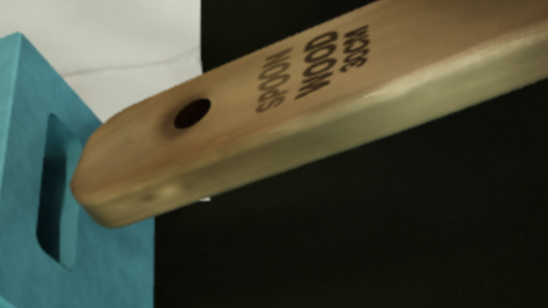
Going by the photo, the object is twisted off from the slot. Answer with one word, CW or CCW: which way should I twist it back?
CCW
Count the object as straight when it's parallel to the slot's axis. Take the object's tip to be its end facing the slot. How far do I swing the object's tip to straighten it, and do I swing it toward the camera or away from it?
8°, toward the camera
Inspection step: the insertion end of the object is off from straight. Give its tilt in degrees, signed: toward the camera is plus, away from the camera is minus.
-8°
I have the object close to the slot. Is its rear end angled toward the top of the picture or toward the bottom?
Top
